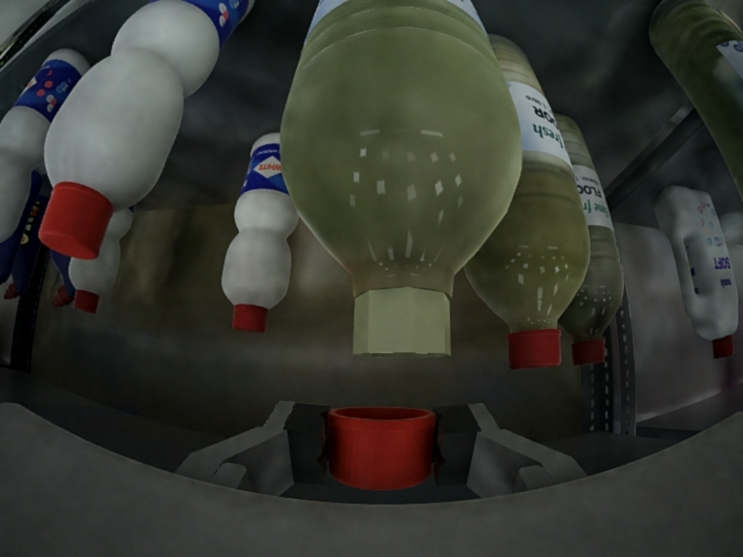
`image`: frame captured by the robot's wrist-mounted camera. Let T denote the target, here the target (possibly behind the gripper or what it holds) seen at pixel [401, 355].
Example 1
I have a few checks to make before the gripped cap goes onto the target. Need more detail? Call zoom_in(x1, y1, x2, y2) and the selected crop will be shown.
zoom_in(270, 310, 490, 530)
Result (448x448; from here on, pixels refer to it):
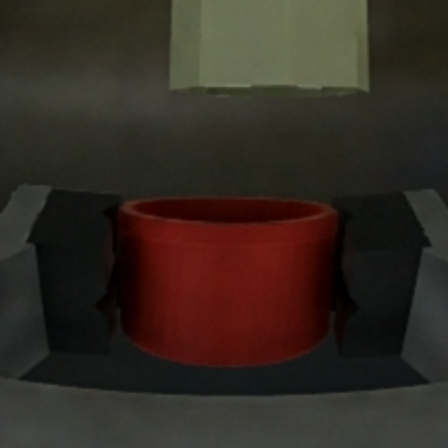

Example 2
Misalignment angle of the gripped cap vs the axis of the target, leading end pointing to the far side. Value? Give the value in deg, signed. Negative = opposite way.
-1

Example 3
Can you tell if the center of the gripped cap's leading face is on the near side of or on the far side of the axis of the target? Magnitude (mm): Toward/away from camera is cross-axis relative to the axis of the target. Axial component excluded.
Unclear from this view: somewhere between 1.0 mm to the near side and 14.0 mm to the far side. A closer look or another angle would help.

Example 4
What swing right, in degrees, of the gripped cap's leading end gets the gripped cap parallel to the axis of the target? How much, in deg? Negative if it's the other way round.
0

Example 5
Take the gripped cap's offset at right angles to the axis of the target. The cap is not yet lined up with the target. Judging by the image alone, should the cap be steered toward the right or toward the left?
Toward the right

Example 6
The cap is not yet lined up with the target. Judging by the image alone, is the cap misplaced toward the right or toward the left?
Toward the left
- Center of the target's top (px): (269, 92)
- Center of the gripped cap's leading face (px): (227, 208)
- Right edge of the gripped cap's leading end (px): (338, 208)
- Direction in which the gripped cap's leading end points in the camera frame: [0.02, -0.96, 0.29]
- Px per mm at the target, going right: 7.9
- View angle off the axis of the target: 86 degrees
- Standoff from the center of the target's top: 16.0 mm
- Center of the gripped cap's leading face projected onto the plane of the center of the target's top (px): (230, 96)
